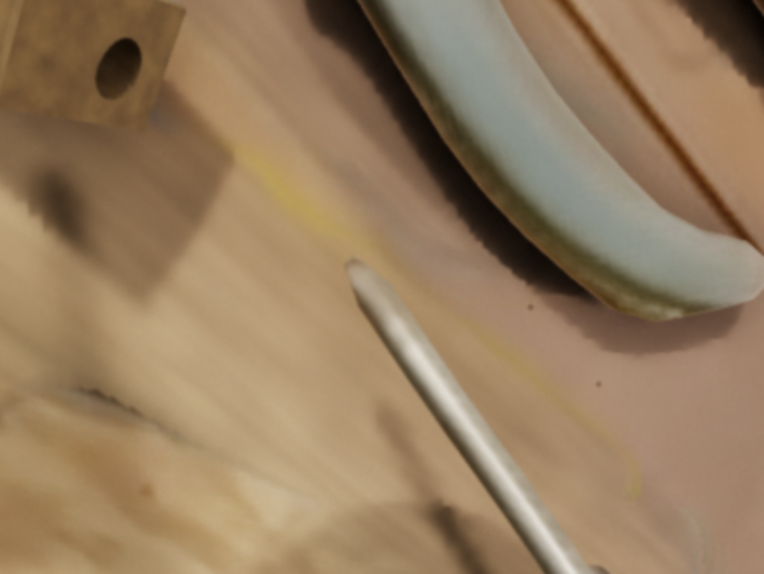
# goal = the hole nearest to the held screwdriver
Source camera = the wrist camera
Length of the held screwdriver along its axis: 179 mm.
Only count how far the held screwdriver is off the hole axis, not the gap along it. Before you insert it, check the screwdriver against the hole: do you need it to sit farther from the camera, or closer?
Closer

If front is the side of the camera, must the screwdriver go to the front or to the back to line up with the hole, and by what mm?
To the front, 2.1 mm.

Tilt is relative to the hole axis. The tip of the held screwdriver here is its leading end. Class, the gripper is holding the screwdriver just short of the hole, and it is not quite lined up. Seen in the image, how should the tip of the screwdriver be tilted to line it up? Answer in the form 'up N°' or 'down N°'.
down 16°

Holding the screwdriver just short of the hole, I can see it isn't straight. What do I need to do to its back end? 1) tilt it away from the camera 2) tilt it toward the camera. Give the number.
1

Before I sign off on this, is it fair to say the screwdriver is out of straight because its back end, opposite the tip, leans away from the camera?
No
